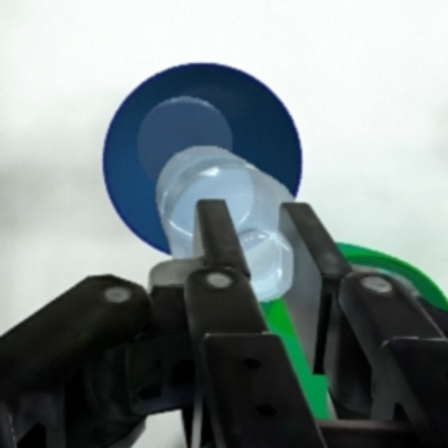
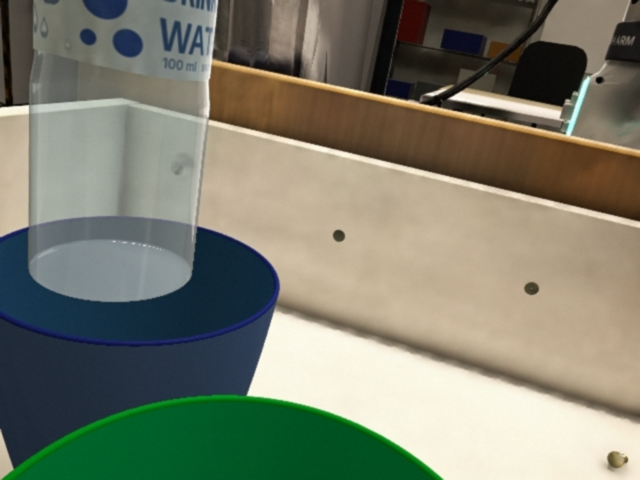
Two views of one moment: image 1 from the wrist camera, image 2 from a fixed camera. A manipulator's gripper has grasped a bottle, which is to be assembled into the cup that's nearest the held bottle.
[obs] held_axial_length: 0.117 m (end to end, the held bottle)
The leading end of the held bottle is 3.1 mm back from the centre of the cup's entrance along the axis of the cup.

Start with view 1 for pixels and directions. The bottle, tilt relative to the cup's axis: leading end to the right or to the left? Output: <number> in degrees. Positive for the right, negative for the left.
1
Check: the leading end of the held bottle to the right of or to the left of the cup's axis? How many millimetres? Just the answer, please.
right, 0.7 mm
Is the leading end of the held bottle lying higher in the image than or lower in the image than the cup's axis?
lower
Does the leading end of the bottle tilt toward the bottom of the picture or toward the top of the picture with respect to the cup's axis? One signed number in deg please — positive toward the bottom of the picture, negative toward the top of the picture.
1
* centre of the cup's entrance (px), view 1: [202, 162]
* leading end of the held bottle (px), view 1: [204, 193]
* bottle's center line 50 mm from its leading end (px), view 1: [221, 216]
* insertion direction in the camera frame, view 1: [0.04, -0.01, 1.00]
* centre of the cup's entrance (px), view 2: [137, 265]
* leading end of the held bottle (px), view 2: [114, 270]
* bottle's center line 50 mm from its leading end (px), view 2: [125, 62]
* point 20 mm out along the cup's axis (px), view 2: [142, 195]
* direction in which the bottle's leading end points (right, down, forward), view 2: [-0.17, 0.93, 0.32]
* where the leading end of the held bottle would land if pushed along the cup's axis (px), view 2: [113, 282]
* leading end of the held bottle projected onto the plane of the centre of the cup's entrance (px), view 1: [203, 192]
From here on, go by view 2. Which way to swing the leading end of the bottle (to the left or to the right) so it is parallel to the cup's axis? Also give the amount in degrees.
0°
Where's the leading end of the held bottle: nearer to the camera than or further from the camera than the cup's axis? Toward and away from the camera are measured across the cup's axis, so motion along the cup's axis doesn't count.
nearer
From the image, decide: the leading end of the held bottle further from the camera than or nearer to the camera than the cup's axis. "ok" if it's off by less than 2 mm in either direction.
nearer
